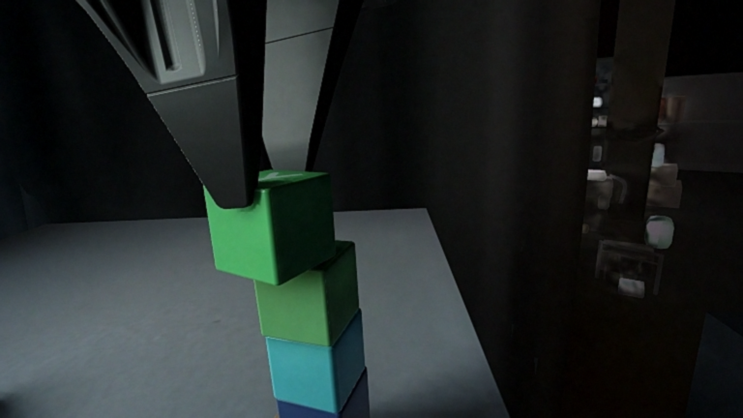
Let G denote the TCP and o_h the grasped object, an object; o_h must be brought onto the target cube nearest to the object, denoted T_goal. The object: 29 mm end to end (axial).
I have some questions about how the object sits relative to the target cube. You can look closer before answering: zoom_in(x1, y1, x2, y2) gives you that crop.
zoom_in(100, 100, 410, 410)
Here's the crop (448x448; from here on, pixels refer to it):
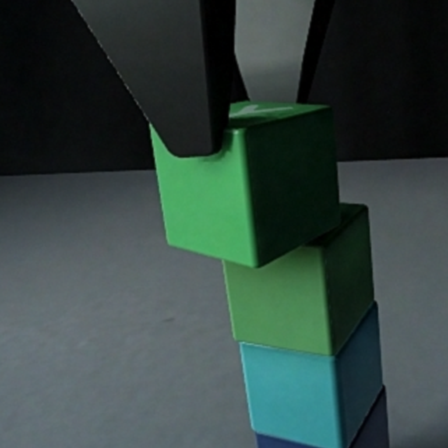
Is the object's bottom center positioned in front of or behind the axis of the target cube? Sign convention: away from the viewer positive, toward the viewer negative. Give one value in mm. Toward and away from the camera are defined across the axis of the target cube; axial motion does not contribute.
-11
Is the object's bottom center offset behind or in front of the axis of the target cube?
In front
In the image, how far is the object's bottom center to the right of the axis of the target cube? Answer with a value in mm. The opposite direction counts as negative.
-10
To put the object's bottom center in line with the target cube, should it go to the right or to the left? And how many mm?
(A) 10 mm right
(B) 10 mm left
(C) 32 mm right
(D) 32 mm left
A
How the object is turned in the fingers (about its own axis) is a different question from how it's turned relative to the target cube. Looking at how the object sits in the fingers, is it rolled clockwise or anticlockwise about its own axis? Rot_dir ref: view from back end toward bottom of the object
Clockwise
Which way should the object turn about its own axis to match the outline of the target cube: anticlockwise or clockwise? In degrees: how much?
Anticlockwise, 13°
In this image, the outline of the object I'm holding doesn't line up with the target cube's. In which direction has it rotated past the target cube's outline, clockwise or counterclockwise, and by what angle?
Clockwise, 13°.
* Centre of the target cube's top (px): (297, 219)
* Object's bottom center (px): (257, 234)
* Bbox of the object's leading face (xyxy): [164, 207, 344, 272]
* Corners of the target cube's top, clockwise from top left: (215, 237), (276, 196), (370, 203), (324, 247)
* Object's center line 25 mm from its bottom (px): (246, 131)
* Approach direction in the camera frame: [0.05, 0.96, 0.27]
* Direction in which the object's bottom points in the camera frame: [0.04, 0.97, 0.24]
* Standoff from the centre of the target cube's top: 1 mm
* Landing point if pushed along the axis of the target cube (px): (258, 240)
